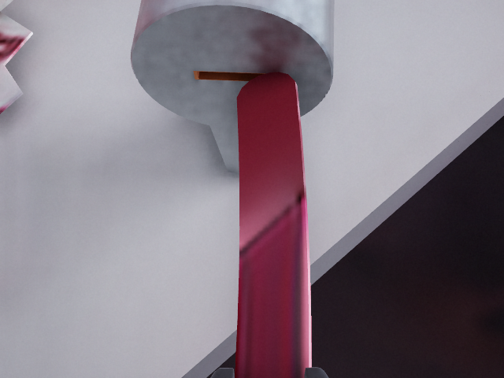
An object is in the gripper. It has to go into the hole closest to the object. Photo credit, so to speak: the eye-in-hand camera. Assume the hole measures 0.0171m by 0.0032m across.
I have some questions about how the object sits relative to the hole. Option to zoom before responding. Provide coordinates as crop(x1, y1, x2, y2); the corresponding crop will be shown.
crop(140, 30, 440, 330)
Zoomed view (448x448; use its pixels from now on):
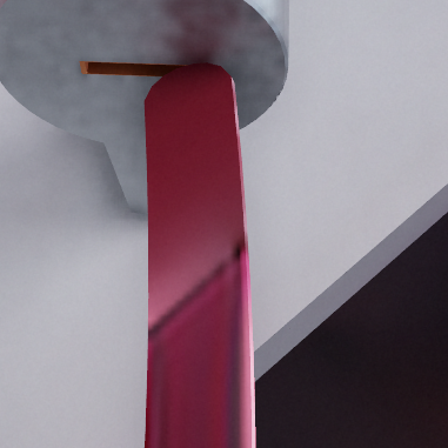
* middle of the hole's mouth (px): (136, 69)
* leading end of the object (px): (190, 67)
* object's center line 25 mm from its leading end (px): (190, 200)
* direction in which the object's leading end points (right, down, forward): [0.01, -0.90, 0.44]
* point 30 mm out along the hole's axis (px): (119, 230)
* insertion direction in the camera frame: [0.07, -0.90, 0.44]
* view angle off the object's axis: 53 degrees
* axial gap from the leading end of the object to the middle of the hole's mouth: 0.3 mm
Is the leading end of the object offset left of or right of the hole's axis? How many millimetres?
right, 8.9 mm
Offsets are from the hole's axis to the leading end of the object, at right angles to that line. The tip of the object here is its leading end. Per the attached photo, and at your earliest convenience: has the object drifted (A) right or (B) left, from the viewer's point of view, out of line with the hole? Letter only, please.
A
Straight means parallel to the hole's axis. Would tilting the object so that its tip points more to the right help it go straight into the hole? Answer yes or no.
yes
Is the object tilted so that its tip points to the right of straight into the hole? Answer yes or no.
no
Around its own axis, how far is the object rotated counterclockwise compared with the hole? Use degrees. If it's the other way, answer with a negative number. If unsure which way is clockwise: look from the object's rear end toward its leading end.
19
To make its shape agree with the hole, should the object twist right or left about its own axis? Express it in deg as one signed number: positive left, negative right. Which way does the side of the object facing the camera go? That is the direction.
-19
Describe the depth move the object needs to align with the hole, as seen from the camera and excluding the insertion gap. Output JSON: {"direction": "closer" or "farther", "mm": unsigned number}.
{"direction": "farther", "mm": 2.4}
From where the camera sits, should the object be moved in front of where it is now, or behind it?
behind
